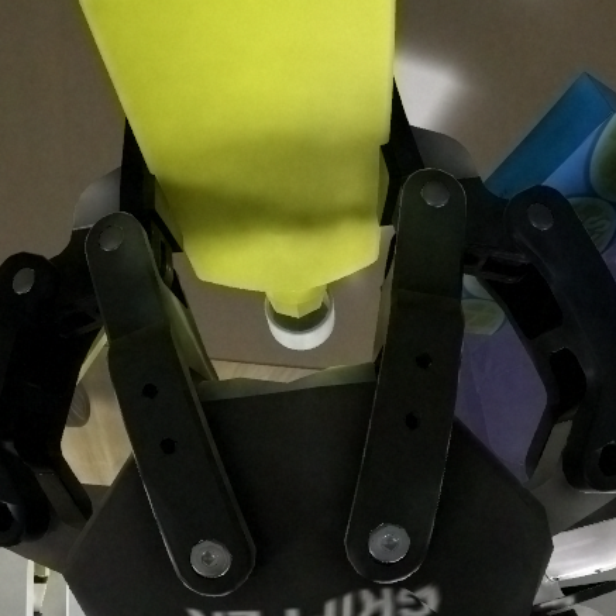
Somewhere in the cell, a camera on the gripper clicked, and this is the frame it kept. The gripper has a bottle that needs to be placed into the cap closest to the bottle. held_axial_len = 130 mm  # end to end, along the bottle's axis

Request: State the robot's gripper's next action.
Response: Move the bottle 1.6 mm away from the camera. Then push it straight in.
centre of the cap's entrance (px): (299, 303)
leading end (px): (296, 291)
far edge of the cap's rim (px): (294, 278)
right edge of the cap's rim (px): (329, 297)
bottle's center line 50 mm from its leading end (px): (282, 202)
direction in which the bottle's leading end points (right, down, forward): [0.15, 0.57, 0.81]
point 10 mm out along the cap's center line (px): (296, 290)
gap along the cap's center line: 12.8 mm
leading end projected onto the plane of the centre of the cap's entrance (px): (299, 307)
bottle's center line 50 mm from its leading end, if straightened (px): (279, 202)
